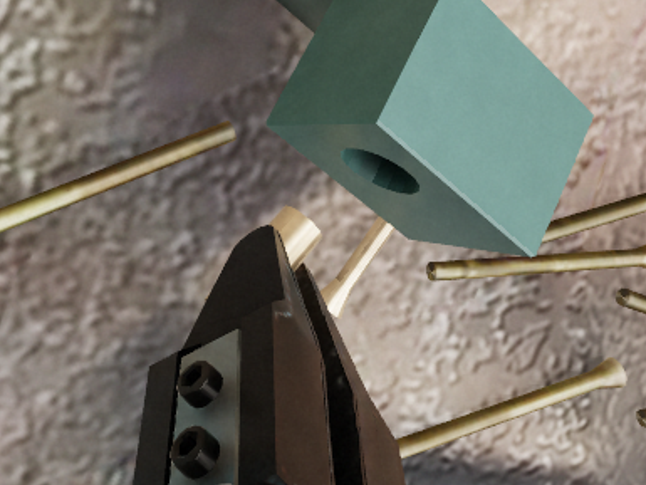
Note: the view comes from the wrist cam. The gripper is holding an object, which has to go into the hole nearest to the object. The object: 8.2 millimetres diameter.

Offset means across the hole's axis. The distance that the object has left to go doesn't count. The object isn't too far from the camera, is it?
Yes, it is.

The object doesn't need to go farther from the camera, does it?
No, it doesn't.

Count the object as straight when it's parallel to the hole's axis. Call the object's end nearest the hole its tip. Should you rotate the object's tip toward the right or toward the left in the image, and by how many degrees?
Toward the left, 12°

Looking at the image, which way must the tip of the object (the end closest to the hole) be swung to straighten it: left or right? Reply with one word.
left

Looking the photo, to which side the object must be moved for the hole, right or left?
Right

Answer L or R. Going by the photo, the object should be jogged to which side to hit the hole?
R

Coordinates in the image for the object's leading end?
[302, 222]

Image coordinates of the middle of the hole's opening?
[379, 171]

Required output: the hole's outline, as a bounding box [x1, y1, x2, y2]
[340, 148, 419, 193]

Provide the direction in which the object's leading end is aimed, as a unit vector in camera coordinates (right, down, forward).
[0.65, -0.69, 0.30]

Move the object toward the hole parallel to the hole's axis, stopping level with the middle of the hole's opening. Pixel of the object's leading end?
[331, 167]
